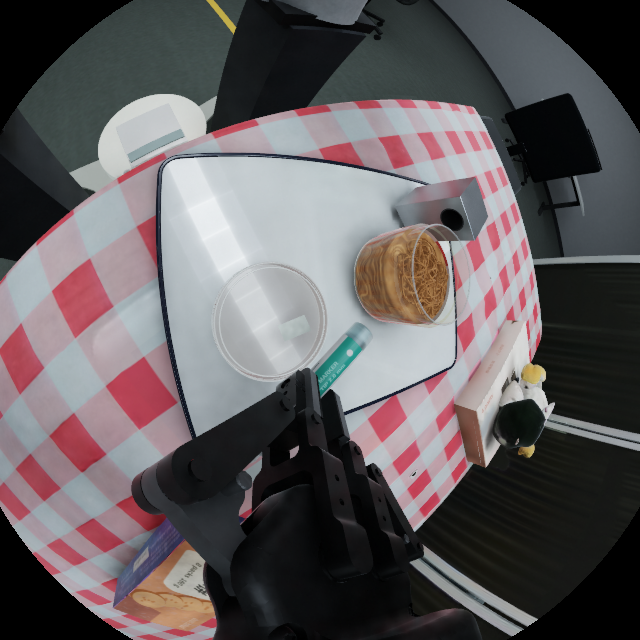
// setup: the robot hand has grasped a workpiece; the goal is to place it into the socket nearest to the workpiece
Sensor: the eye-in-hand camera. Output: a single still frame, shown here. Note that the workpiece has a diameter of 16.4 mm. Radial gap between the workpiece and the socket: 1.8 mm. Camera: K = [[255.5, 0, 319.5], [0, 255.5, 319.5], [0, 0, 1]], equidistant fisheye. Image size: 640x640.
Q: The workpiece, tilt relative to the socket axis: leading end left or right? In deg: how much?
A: 1 deg right
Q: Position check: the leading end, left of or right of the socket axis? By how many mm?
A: 0 mm
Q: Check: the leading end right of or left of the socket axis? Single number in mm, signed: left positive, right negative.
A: 0
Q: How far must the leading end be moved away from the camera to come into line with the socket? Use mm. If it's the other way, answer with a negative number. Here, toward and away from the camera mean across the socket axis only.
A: -7
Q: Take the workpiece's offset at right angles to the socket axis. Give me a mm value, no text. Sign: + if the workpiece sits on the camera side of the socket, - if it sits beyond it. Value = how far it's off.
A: -7
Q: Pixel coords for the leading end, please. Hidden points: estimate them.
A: (364, 329)
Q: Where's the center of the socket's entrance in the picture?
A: (451, 219)
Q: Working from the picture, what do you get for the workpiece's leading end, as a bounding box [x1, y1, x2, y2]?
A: [355, 320, 374, 337]
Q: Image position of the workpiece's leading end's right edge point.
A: (373, 337)
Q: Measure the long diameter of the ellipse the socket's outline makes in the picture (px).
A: 23
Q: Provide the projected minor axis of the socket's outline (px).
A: 17
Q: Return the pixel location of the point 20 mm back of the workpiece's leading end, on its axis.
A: (343, 353)
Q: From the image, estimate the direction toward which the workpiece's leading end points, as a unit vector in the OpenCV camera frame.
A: [0.67, -0.71, 0.22]
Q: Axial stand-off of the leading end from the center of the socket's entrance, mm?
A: 127 mm
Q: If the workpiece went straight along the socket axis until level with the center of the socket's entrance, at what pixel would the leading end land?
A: (448, 224)
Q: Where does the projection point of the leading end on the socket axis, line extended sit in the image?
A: (367, 326)
